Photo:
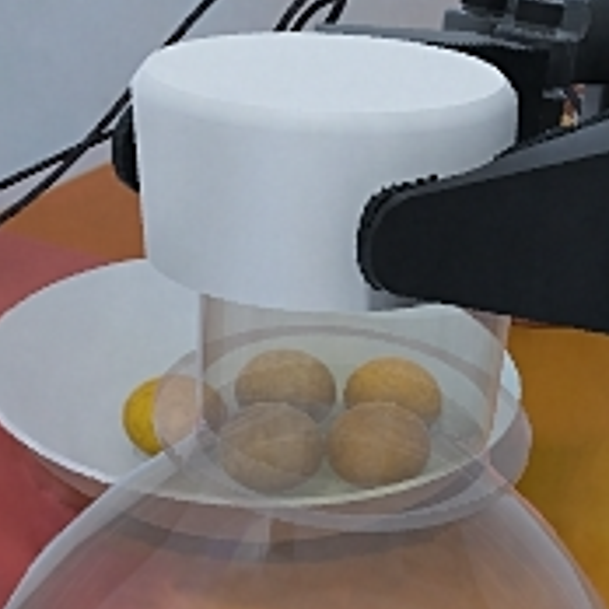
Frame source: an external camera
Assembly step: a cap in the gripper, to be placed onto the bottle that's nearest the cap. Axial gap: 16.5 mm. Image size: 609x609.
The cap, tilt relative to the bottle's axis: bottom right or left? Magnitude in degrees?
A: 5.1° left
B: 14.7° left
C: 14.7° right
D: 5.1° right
D
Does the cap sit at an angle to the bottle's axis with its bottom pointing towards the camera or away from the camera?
towards
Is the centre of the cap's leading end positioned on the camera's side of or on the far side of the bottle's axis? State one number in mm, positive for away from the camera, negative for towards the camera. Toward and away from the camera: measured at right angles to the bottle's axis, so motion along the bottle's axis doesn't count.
-1.5
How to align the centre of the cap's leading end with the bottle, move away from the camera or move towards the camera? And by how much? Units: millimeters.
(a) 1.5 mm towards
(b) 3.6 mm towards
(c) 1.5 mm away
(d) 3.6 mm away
c
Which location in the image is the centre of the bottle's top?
[347, 401]
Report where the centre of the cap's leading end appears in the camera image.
[330, 247]
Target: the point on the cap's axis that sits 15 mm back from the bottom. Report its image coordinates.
[328, 74]
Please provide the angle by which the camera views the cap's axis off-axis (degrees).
71.6°
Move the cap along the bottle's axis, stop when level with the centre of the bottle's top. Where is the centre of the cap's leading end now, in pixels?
[318, 406]
